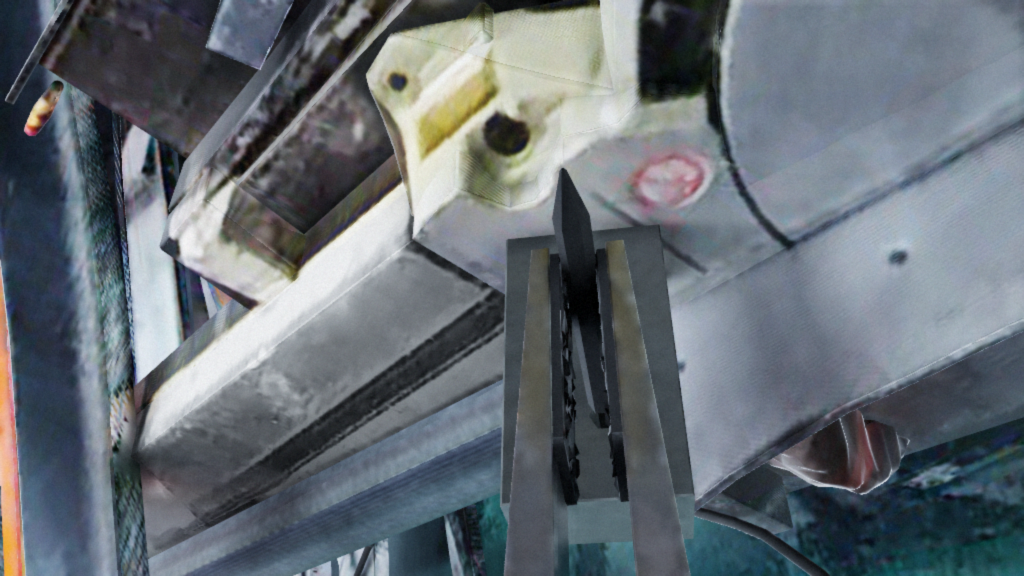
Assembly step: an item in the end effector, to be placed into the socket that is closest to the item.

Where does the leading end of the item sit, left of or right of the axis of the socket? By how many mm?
Left, 0.5 mm

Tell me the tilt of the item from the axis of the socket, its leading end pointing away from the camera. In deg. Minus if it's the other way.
+1.1

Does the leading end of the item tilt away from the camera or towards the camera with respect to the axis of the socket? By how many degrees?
Away, 1.1°

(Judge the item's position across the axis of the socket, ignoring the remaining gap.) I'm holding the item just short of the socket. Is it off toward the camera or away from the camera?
It's off toward the camera.

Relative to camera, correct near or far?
Far
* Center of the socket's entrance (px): (605, 414)
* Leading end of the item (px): (601, 403)
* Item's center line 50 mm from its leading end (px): (585, 303)
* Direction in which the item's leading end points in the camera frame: [0.17, 0.58, 0.79]
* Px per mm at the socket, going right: 3.3

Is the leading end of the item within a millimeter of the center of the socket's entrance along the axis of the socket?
No
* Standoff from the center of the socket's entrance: 13.3 mm
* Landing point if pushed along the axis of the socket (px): (605, 424)
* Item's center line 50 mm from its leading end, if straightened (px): (585, 300)
